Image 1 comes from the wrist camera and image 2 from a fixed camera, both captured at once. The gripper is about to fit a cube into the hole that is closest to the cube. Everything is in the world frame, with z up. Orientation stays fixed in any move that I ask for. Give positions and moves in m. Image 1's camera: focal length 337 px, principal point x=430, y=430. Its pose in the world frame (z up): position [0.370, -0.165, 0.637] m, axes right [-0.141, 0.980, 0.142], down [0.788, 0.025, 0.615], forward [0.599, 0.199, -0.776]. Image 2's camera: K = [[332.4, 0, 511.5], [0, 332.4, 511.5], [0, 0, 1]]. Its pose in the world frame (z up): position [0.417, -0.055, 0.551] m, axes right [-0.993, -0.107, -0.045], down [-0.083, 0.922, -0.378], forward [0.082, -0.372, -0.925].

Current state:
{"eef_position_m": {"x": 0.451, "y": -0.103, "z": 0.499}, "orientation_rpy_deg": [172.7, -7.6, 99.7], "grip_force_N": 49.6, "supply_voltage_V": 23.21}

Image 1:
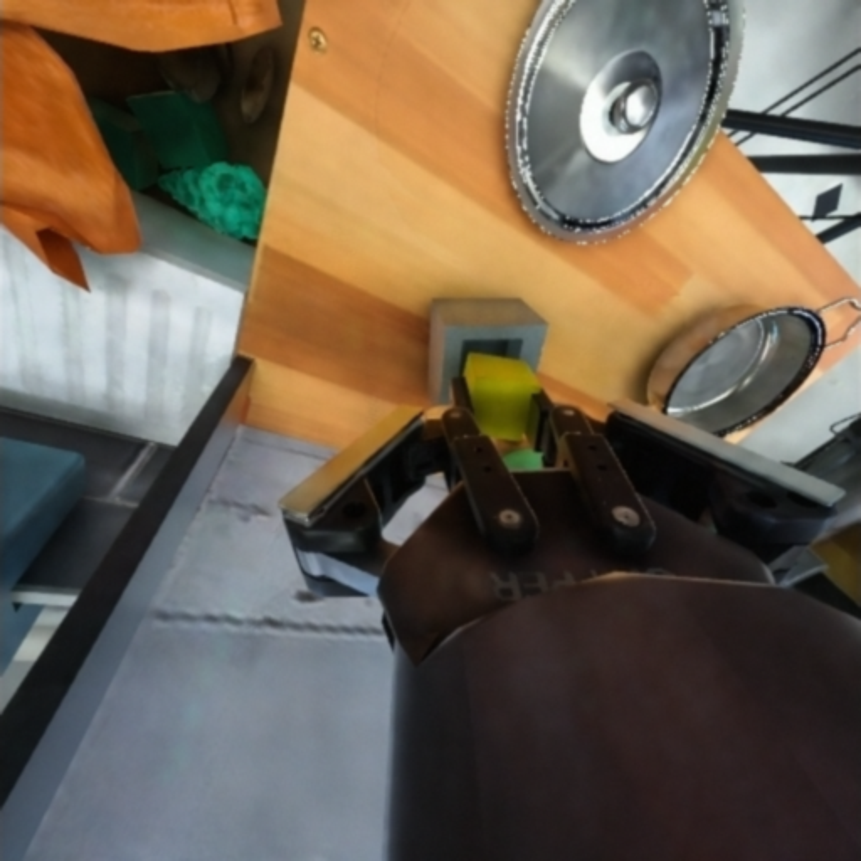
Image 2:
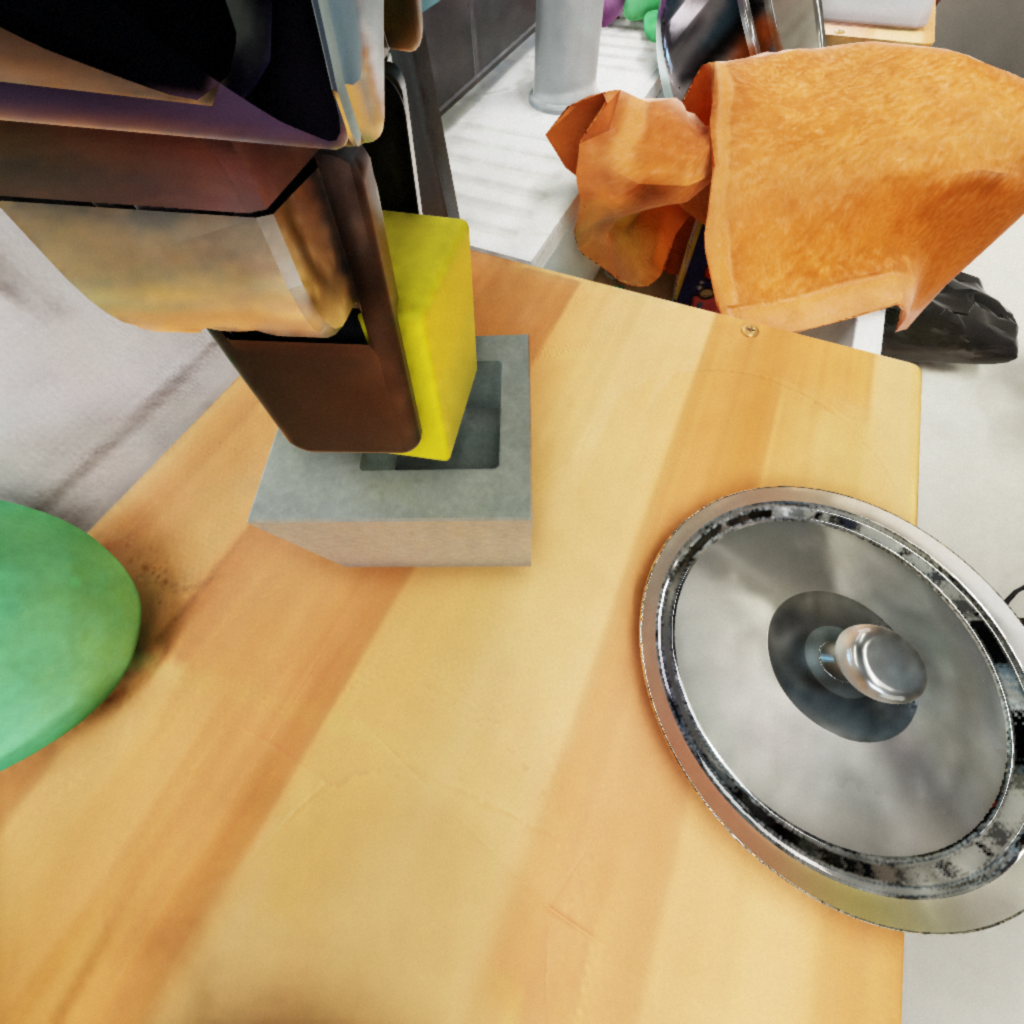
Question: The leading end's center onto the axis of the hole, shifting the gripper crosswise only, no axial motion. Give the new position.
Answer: {"x": 0.444, "y": -0.104, "z": 0.499}
